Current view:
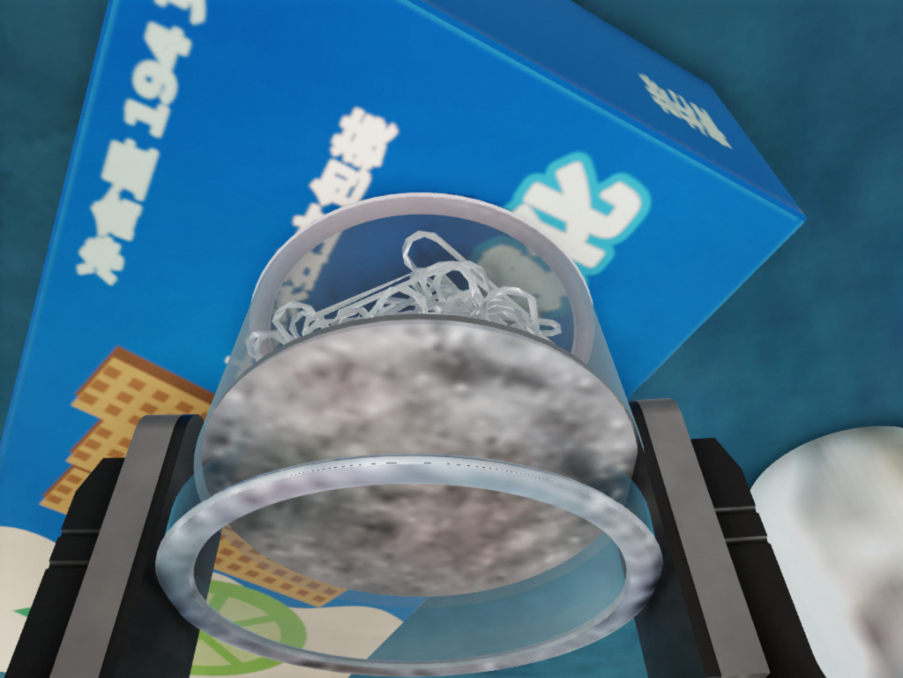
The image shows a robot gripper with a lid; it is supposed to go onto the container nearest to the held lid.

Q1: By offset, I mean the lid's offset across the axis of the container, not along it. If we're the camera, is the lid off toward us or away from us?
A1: away from us
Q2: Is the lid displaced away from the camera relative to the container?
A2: Yes
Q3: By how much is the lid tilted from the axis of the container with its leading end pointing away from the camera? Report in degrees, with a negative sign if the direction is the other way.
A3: -7
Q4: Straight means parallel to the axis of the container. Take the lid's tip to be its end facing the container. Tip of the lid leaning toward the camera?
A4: Yes
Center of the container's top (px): (422, 485)
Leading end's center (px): (413, 550)
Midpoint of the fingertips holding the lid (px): (414, 451)
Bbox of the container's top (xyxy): [195, 314, 643, 599]
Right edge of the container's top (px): (639, 486)
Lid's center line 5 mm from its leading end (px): (412, 587)
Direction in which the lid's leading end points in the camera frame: [-0.02, -0.74, 0.67]
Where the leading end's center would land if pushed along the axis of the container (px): (414, 503)
